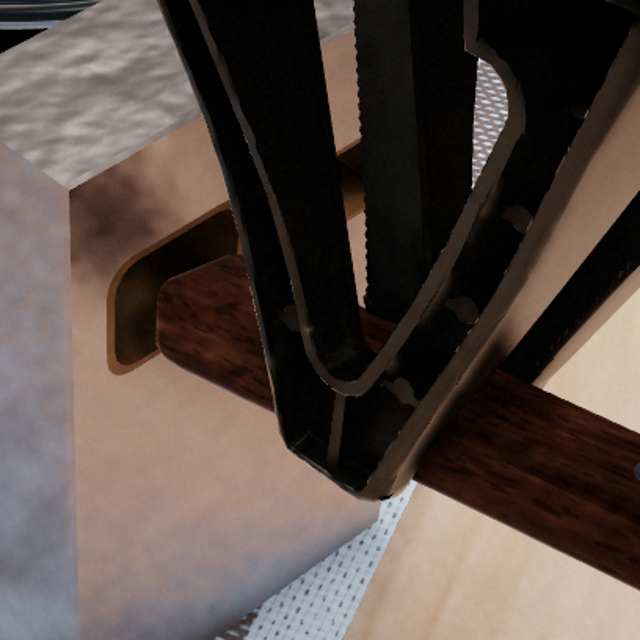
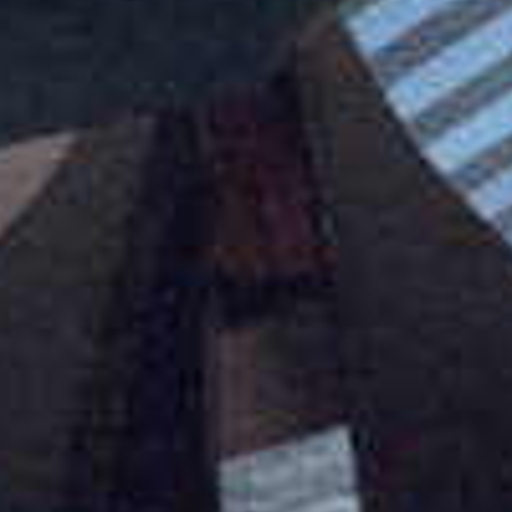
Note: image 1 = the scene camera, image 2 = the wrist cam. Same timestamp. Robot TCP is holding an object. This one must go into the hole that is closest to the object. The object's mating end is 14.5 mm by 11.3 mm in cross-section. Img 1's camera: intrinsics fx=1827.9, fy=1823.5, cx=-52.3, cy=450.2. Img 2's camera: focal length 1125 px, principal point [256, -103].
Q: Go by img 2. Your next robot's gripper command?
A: Tilt the object's tail end 12 degrees to the far side, pivoting on its leading end. Roll it 12 degrees counterclockwise, as seen from its tail end. Move the object 2.2 mm left and 2.3 mm to the far side. Then guide it straight in.
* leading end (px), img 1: [193, 301]
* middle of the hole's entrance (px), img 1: [177, 288]
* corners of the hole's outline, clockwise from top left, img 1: [114, 273], [240, 198], [234, 301], [114, 375]
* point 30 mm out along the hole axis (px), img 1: [358, 421]
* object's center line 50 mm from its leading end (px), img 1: [546, 465]
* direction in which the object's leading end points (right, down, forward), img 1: [-0.62, -0.39, 0.68]
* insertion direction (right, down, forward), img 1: [-0.61, -0.55, 0.56]
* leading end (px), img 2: [283, 239]
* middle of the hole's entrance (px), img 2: [268, 254]
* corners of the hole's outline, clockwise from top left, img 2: [178, 226], [325, 183], [365, 284], [204, 334]
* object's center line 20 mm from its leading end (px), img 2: [261, 153]
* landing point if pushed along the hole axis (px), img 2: [288, 265]
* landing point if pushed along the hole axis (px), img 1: [165, 280]
